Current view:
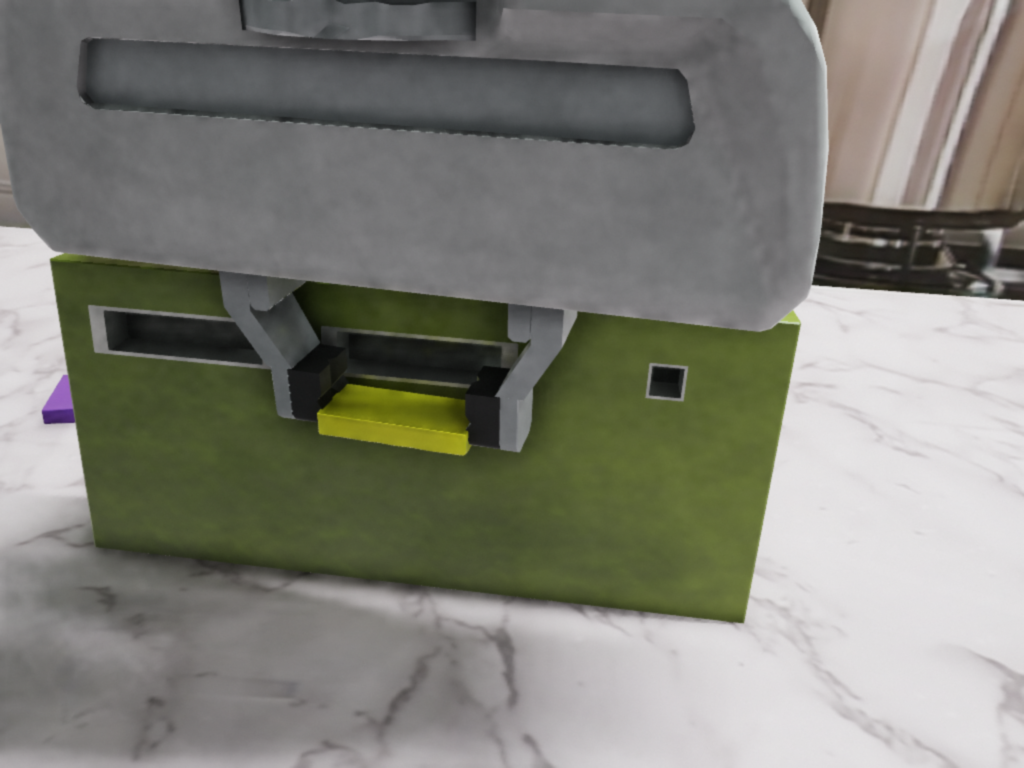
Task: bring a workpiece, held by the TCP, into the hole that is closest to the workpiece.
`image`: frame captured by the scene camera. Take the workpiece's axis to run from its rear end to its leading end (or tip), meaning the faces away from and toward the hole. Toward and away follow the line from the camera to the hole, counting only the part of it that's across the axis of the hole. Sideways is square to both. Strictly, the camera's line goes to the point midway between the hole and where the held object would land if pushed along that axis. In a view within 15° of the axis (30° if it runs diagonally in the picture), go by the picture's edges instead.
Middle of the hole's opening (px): (418, 359)
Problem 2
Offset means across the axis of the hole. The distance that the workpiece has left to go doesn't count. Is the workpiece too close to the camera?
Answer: No.
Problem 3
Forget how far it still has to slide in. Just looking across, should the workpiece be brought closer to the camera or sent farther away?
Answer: closer
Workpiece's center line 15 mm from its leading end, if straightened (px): (402, 424)
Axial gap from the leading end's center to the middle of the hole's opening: 6.1 mm
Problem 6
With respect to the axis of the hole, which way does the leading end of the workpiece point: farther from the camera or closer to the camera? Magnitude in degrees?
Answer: Closer, 7.3°
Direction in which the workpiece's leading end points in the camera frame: [0.25, -0.43, 0.87]
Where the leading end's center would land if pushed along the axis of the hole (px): (419, 395)
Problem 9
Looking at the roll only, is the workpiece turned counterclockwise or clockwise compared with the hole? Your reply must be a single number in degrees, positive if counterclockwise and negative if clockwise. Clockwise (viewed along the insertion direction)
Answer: 0.9
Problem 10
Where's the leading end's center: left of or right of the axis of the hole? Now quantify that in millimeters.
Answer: Right, 5.7 mm
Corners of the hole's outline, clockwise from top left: (336, 331), (502, 346), (499, 387), (337, 371)
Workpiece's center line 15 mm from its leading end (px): (395, 427)
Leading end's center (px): (414, 403)
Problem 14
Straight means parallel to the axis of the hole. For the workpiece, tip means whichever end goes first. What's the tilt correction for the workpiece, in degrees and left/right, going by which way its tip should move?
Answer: 4.1° left
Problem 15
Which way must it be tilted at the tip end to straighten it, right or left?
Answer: left
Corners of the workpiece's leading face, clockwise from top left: (345, 383), (485, 402), (485, 423), (346, 403)
